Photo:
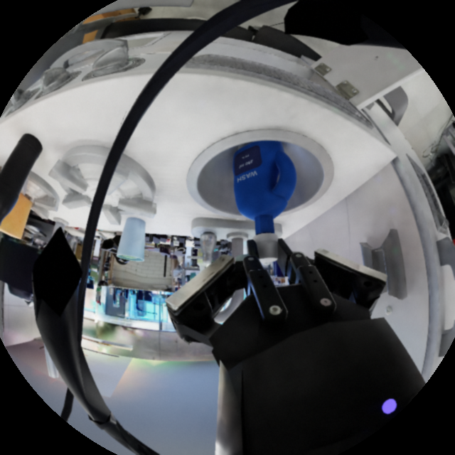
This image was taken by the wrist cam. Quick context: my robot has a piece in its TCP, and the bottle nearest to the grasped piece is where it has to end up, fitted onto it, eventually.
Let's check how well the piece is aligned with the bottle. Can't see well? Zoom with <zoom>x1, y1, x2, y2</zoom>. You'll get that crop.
<zoom>220, 200, 320, 300</zoom>
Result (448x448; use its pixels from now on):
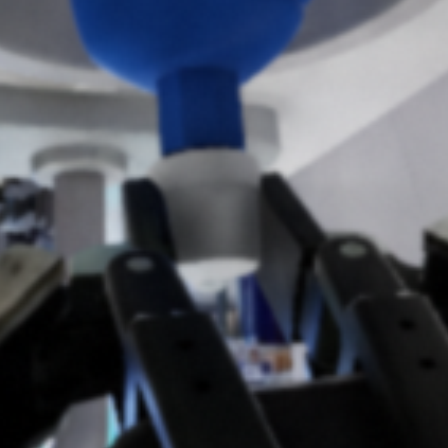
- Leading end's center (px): [202, 169]

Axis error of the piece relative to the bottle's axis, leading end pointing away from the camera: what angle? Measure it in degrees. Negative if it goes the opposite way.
2.3
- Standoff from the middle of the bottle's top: 3.3 mm
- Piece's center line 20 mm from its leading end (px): [209, 257]
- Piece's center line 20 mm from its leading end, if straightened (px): [208, 258]

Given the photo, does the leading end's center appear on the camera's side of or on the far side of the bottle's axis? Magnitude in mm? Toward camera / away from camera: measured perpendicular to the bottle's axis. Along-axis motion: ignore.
Unclear from this view: somewhere between 8.0 mm to the camera's side and 2.0 mm to the far side. I'd look again from closer, or from another side.
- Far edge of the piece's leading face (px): [204, 187]
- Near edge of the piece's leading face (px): [201, 148]
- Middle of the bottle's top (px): [203, 158]

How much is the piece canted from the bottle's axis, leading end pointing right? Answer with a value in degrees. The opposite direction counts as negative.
-0.7
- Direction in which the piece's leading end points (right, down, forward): [-0.01, -0.92, 0.40]
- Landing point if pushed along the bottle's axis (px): [201, 155]
